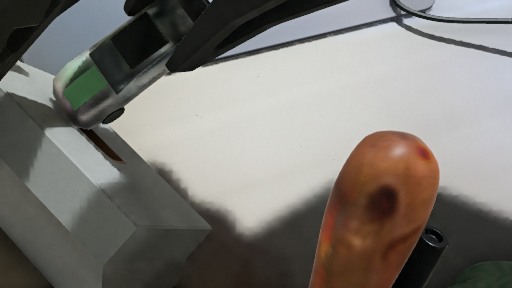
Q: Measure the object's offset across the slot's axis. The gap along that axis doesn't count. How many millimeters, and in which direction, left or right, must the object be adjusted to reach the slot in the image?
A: 13 mm, right

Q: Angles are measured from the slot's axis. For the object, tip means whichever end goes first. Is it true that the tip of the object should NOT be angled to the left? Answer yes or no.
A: yes

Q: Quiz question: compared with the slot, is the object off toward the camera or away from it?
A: Toward it
